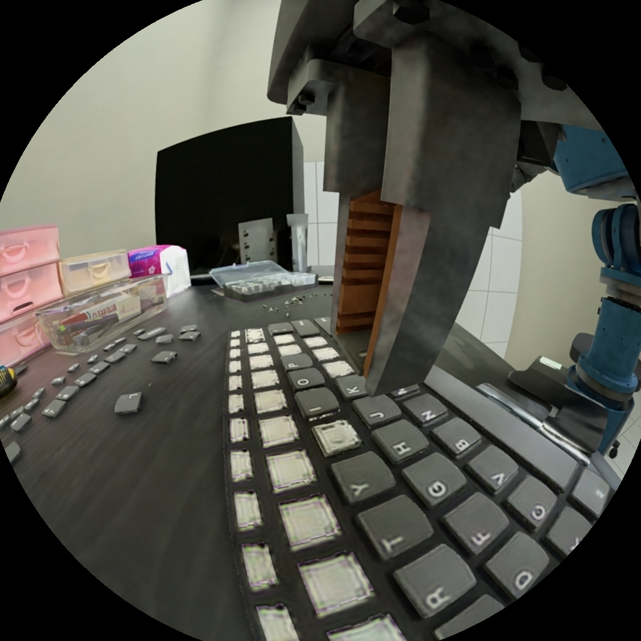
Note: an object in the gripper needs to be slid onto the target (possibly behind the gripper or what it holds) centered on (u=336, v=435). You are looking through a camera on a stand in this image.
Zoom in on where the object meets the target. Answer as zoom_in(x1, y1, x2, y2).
zoom_in(280, 280, 460, 460)
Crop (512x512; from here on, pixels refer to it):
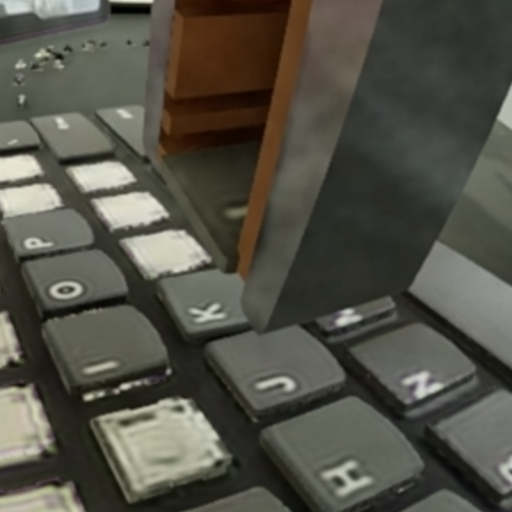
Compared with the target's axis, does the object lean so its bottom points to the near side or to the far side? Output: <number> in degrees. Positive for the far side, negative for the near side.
13
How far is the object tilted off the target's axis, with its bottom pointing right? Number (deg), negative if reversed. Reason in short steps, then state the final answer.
Bottom at (261, 202)
10 mm back along its center line: (281, 112)
If it were straight, that would be at (267, 100)
The difference has a component of 12.3 px right
At about 11.33 px/mm, that's 12.3 / 11.33 = 1.1 mm
Its top leans asin(1.1 / 10) = 6° that way, so its bottom points left
So: -6
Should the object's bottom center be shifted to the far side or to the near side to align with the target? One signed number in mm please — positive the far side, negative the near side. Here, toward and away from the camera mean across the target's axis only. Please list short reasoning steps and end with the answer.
Bottom at (261, 202), target at (160, 441)
Gap along the axis ≈ 33.0 mm
Pushed straight on, it lands at (238, 448)
Its miss has a component of 3.0 px to the near side
Scale that way ≈ 5.85 px/mm
Offset = 3.0 / 5.85 = 0.5 mm
So: 0.5
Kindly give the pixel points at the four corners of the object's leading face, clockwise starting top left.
(157, 168), (290, 145), (370, 238), (223, 276)
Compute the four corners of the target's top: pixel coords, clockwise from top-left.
(90, 419), (187, 393), (236, 463), (128, 497)
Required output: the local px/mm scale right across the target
8.3
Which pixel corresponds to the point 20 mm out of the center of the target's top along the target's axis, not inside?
(162, 309)
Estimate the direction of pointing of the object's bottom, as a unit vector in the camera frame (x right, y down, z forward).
[-0.05, 0.84, 0.54]
